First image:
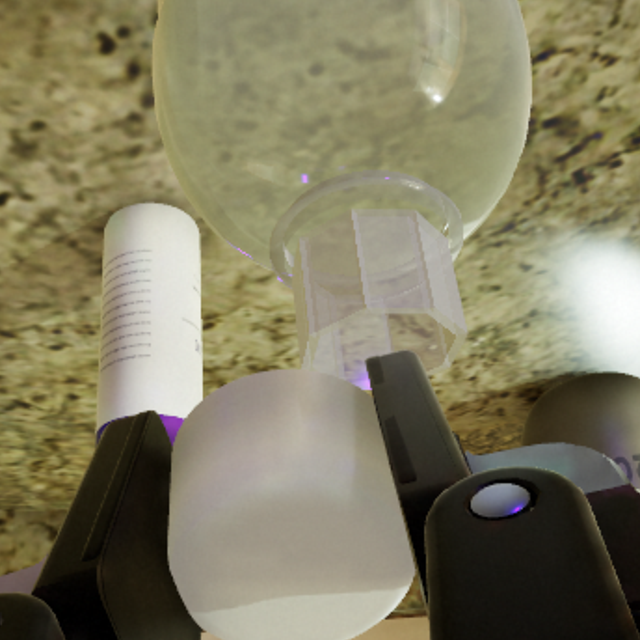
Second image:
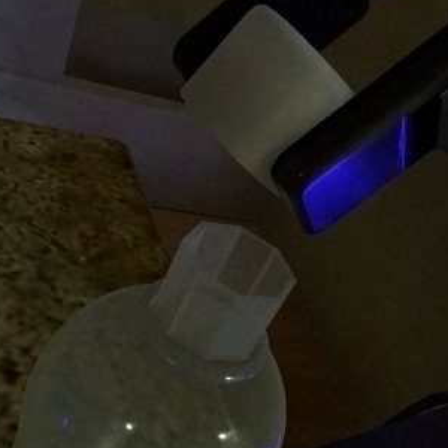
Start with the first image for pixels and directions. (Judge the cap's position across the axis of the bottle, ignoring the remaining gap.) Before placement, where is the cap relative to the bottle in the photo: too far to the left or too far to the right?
It's too far to the left.

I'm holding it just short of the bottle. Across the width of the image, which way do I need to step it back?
To the right.

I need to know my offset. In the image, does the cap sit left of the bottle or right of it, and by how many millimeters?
Left of it, 14.2 mm

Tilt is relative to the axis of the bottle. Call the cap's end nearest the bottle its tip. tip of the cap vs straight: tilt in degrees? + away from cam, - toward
+24.4°

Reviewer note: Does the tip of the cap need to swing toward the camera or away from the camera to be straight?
The tip needs to swing 24.4° toward the camera.

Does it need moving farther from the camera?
Yes.
